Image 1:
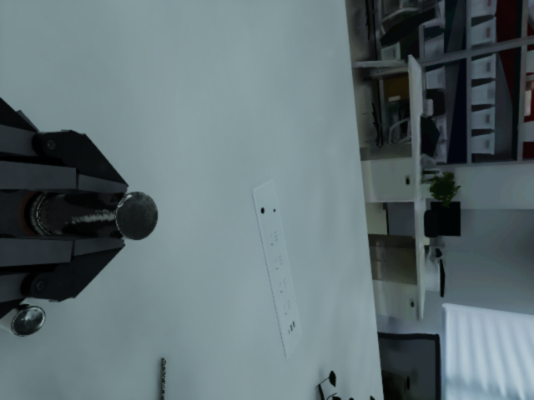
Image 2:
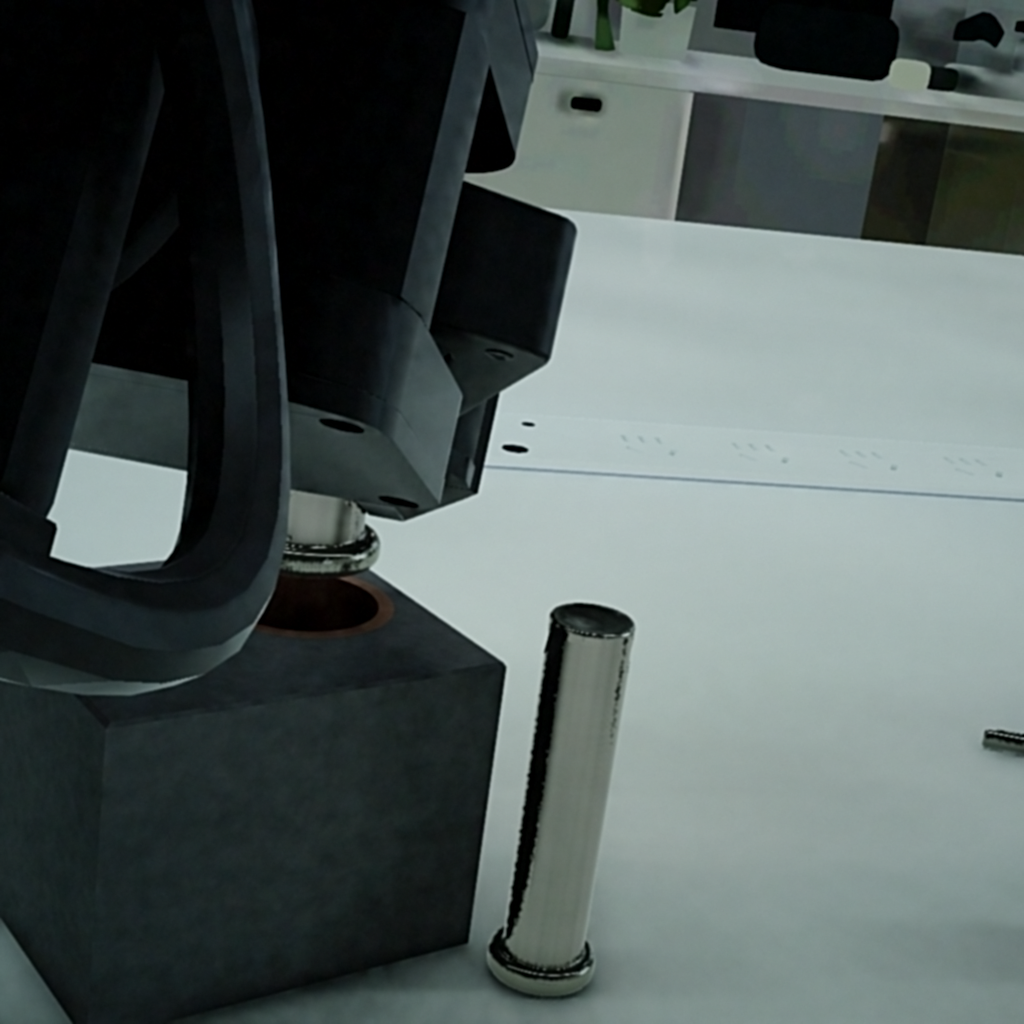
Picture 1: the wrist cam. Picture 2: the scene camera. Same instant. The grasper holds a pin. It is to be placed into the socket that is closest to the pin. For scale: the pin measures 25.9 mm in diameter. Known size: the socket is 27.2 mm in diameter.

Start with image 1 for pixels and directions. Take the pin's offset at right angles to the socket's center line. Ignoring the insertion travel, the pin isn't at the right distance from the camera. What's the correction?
Move it farther from the camera.

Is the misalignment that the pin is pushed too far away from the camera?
No

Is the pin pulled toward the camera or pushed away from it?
pulled
